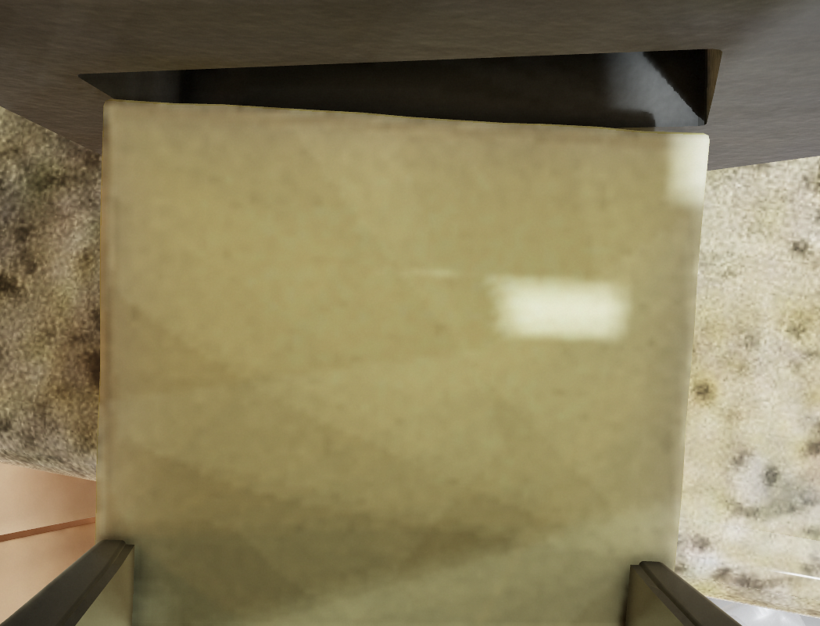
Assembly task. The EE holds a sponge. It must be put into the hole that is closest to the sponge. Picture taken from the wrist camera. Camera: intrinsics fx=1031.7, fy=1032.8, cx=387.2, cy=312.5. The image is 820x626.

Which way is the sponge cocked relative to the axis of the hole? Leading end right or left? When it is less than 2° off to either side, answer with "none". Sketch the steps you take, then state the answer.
Leading end at (405, 122)
50 mm back along its center line: (382, 524)
If it were straight, that would be at (389, 541)
The difference has a component of 7.4 px left
At about 8.22 px/mm, that's 7.4 / 8.22 = 0.9 mm
Its tail end leans asin(0.9 / 50) = 1° that way, so its leading end points right
Final answer: none
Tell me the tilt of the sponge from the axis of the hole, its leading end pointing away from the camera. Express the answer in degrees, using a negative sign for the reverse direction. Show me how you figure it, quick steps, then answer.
If it were straight, the sponge would be seen about 75° from end-on
It's seen about 85° from end-on
Its tail end leans 85 - 75 = 10° away from the camera, so its leading end points toward the camera
Final answer: -10
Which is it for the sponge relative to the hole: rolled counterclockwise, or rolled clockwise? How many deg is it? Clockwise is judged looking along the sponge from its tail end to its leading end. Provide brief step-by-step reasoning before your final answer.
Across its leading end, its midline runs from (124, 105) to (678, 139)
Matched to the hole, that would run from (150, 113) to (694, 133)
So it's rolled about 17° clockwise
Final answer: 17° clockwise
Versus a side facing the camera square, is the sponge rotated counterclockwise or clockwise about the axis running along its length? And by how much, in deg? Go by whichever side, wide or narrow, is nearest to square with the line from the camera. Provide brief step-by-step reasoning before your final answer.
Across its leading end, its midline runs from (124, 105) to (678, 139)
Square to the camera, that would run from (128, 107) to (683, 138)
So it's rolled about 3° clockwise
Final answer: 3° clockwise
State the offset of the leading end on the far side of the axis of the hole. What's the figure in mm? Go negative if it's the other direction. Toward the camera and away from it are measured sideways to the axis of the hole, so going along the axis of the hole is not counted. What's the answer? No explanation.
-0.4
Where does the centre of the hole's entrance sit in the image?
(403, 101)
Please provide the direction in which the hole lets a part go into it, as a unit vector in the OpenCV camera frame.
[0.04, -1.00, 0.09]
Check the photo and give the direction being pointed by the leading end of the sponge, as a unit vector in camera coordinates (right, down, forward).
[0.06, -0.99, -0.10]
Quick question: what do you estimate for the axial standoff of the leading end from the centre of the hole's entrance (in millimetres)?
2.8
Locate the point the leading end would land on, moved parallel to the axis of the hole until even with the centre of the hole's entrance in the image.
(406, 100)
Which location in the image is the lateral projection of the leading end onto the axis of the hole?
(402, 123)
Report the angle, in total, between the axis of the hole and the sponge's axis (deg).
11
